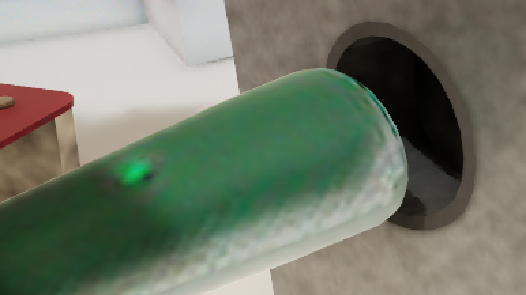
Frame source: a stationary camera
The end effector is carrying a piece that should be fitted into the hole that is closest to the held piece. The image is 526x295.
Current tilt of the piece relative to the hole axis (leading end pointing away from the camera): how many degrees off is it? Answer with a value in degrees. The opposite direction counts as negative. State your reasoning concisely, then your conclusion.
If it were straight, the piece would be seen about 57° from end-on
It's seen about 60° from end-on
Its rear end leans 60 - 57 = 3° away from the camera, so its leading end points toward the camera
Answer: -3
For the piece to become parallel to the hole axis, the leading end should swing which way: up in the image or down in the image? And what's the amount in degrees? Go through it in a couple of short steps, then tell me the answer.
Leading end at (359, 139)
50 mm back along its center line: (91, 251)
If it were straight, that would be at (86, 224)
The difference has a component of 27.5 px down in the image
At about 6.78 px/mm, that's 27.5 / 6.78 = 4.1 mm
Its rear end leans asin(4.1 / 50) = 5° that way, so its leading end points up in the image
Answer: down, 5°
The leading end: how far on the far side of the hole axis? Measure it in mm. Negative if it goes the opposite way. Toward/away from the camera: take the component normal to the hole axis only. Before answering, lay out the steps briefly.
Leading end at (359, 139), hole at (392, 127)
Gap along the axis ≈ 4.7 mm
Pushed straight in, it lands at (381, 133)
Its miss has a component of 12.2 px away from the camera
Scale that way ≈ 3.34 px/mm
Offset = 12.2 / 3.34 = 3.7 mm
Answer: 3.7
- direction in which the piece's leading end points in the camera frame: [0.83, -0.33, 0.45]
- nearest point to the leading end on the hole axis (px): (370, 134)
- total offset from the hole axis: 3.7 mm
